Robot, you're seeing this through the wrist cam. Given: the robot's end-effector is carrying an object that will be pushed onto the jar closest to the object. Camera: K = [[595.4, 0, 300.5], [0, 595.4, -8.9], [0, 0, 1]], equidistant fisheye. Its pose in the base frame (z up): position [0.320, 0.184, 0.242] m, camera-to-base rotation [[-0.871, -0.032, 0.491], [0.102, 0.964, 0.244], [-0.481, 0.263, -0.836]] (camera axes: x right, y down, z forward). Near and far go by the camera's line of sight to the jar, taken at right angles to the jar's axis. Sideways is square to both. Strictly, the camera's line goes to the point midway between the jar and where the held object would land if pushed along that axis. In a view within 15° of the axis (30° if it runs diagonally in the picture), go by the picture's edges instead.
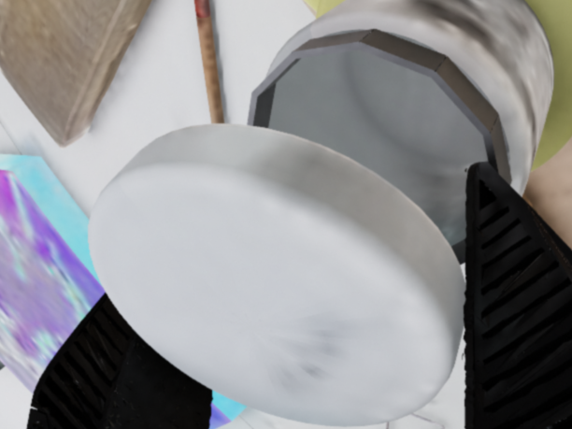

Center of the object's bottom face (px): (278,277)
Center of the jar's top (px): (363,175)
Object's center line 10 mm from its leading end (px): (253,323)
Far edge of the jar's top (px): (304,247)
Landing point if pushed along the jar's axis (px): (349,192)
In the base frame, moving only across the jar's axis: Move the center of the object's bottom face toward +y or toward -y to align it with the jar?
-y
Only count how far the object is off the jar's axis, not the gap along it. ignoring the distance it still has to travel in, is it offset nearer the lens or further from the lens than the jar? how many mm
further from the lens, 5 mm
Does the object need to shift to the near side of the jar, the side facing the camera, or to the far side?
near
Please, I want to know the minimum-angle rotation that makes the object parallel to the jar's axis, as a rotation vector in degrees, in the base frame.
[6, 7, 0]
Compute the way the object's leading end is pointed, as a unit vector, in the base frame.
[0.13, -0.10, -0.99]
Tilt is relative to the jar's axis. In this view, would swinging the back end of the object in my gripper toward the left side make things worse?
No
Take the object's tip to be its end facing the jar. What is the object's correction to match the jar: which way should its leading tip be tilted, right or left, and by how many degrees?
Right, 9 degrees
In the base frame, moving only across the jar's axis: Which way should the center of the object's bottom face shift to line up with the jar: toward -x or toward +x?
-x
